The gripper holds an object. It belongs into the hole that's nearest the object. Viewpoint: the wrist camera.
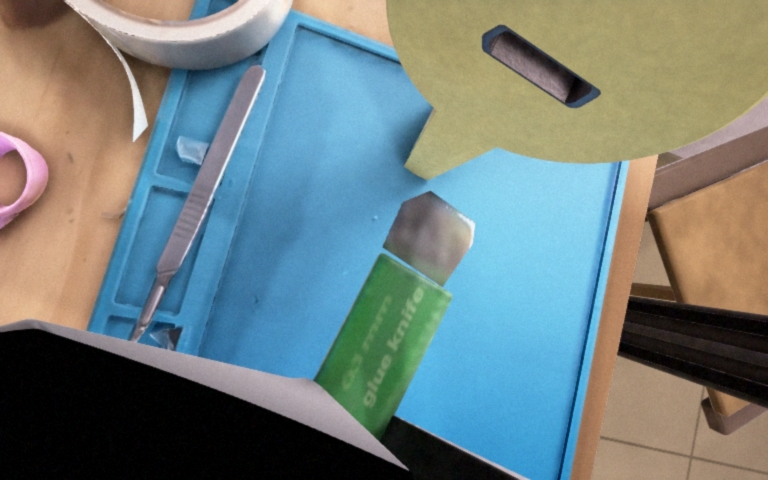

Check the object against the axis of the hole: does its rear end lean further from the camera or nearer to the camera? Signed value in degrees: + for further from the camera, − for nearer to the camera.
8

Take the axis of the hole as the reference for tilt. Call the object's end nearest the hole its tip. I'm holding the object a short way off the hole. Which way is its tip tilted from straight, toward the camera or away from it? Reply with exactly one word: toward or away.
toward

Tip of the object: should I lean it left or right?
Left.

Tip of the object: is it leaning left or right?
Right.

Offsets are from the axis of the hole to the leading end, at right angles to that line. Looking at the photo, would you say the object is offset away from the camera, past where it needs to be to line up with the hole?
Yes

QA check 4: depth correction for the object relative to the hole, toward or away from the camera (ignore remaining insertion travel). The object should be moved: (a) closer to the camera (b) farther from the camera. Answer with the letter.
a
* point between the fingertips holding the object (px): x=337, y=420
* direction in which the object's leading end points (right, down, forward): [0.46, -0.89, -0.02]
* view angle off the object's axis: 80 degrees
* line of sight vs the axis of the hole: 49 degrees
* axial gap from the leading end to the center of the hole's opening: 33.1 mm
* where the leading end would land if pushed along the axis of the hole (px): x=506, y=89
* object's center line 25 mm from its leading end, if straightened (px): x=406, y=296
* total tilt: 8 degrees
